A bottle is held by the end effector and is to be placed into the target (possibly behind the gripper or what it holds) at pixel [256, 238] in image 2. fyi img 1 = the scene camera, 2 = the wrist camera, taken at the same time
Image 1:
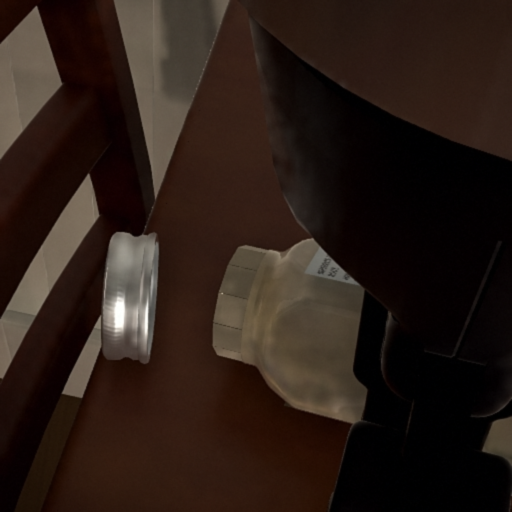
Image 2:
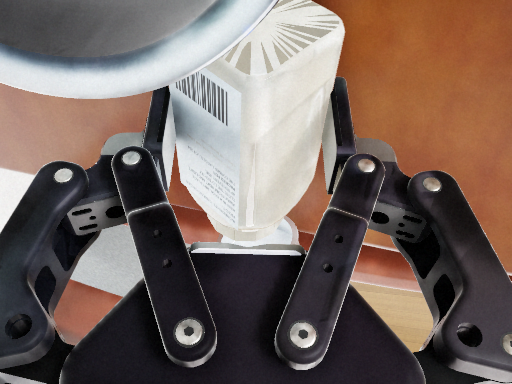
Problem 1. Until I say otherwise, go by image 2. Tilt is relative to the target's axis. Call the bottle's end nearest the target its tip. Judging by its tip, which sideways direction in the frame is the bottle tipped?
Left
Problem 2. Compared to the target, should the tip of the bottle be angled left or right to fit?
Right.
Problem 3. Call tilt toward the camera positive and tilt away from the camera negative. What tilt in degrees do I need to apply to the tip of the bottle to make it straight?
+15°
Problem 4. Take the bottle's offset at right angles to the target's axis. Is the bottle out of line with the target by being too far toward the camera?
Yes
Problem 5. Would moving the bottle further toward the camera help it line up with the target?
No
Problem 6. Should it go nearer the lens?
No
